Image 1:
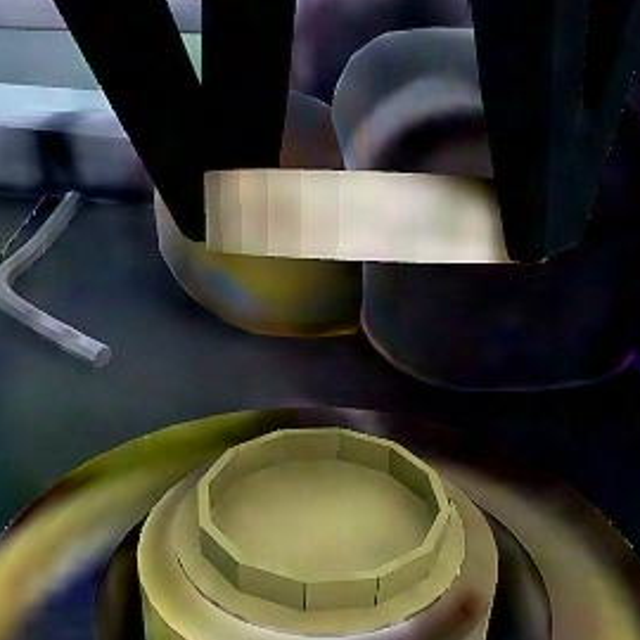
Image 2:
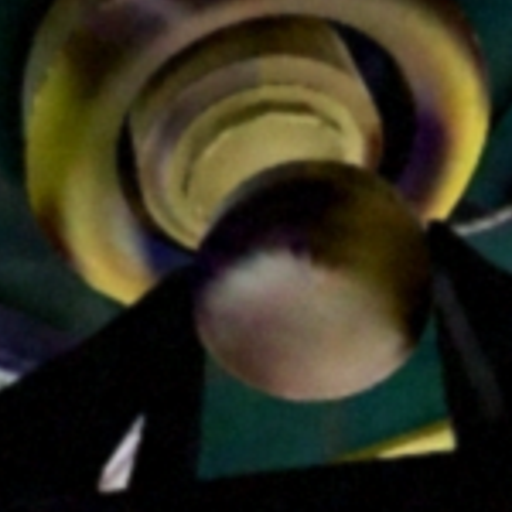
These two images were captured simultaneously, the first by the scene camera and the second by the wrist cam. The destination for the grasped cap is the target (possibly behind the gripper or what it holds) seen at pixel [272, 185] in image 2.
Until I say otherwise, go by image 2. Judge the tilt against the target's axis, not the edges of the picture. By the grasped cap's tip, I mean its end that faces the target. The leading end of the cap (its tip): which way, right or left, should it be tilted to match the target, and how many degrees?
Left, 10.3°
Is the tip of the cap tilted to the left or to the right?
The tip is tilted to the right.
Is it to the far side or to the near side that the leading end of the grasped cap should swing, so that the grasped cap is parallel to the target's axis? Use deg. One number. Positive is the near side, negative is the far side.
18.3
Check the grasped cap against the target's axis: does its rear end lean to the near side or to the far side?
Near side
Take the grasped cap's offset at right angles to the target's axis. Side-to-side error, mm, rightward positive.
2.4 mm
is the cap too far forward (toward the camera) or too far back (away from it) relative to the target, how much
too far forward, 6.6 mm
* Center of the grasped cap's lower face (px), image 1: (377, 254)
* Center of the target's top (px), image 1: (324, 496)
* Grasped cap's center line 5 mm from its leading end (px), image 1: (378, 210)
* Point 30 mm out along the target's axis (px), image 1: (334, 292)
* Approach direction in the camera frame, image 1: [-0.10, 0.81, 0.58]
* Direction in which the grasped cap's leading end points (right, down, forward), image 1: [-0.03, 0.97, 0.26]
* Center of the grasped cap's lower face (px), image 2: (314, 268)
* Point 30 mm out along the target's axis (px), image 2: (306, 288)
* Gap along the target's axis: 32.9 mm
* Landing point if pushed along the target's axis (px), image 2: (276, 155)
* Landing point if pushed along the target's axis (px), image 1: (360, 475)
